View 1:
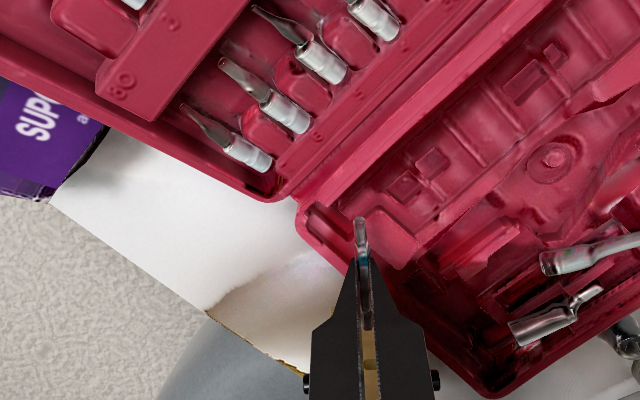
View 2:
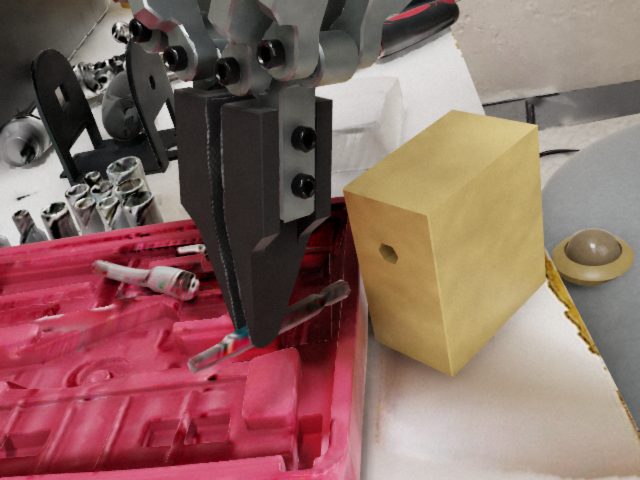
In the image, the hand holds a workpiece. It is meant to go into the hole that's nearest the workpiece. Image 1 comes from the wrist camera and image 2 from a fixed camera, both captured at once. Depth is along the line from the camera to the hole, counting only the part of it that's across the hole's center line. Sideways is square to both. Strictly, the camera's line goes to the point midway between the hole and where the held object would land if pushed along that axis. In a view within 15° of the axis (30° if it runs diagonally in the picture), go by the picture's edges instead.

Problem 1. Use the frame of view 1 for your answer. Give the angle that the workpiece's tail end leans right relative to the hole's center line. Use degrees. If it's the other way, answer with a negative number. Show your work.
Leading end at [367, 326]
50 mm back along its center line: [361, 219]
If it were straight, that would be at [357, 201]
The difference has a component of 2.1 px right
At about 3.16 px/mm, that's 2.1 / 3.16 = 0.7 mm
Its tail end leans asin(0.7 / 50) = 1° that way, so its leading end points left
Answer: 1
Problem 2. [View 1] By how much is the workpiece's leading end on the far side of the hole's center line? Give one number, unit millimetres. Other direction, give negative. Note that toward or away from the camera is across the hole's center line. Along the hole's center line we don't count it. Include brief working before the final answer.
View 1: leading end at [367, 326], hole at [370, 364]
View 2: leading end at [345, 287], hole at [388, 253]
Let g be the gap along the axis, d the offset away from view 1's camera, and s the offset to the right in view 1
s ≈ 0.0 mm
In view 1 it looks 13.1 mm out along the axis: 0.75 g + 0.67 d = 13.1
In view 2 it looks -0.4 mm across the axis (down is positive): 0.72 d - 0.69 s = -0.4
Solving: g = 18.0 mm, d = -0.6 mm
Answer: -0.6
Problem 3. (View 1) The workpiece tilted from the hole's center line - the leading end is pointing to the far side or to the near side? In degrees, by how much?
far side, 13°
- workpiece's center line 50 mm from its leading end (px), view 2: [190, 365]
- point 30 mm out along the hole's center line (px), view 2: [314, 314]
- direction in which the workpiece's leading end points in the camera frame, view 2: [0.72, -0.31, 0.62]
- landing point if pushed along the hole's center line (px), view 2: [388, 252]
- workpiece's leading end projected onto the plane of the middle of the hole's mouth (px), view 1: [370, 365]
